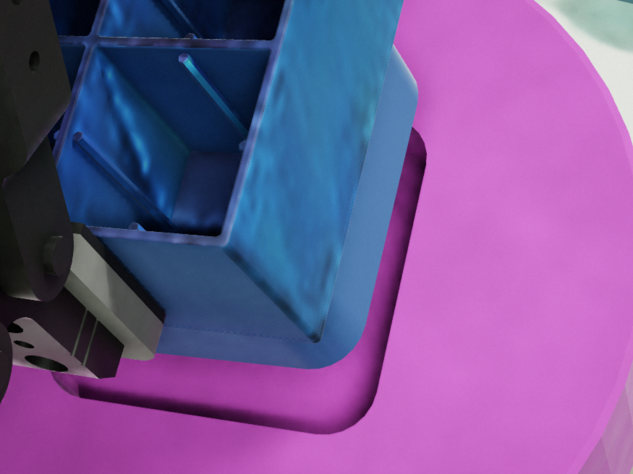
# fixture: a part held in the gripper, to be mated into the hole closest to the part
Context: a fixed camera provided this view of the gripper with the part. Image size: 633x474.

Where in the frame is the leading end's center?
(238, 202)

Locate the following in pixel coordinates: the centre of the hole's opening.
(237, 255)

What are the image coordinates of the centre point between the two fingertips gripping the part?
(160, 128)

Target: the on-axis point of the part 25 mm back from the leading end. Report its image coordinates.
(176, 135)

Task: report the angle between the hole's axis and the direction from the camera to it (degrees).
28.5

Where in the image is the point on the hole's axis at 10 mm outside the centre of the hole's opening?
(222, 232)

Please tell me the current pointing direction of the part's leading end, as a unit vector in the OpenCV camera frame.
[0.35, 0.44, 0.83]

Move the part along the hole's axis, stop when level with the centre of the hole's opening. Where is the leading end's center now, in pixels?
(250, 222)

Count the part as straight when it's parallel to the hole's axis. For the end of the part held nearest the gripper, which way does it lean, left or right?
left

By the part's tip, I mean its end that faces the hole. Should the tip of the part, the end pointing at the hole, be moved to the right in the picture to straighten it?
No

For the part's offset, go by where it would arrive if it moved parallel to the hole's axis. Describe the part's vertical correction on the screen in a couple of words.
Move it down

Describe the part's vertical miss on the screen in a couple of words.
Too far up

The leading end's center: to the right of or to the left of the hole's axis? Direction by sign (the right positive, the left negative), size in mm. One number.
2

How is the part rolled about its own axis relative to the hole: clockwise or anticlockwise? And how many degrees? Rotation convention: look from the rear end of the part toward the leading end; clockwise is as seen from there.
0.6° clockwise

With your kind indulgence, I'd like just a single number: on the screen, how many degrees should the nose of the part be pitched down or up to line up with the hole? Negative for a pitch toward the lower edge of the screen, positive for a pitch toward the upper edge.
+1.9°

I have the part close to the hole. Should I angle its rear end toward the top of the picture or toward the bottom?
Bottom
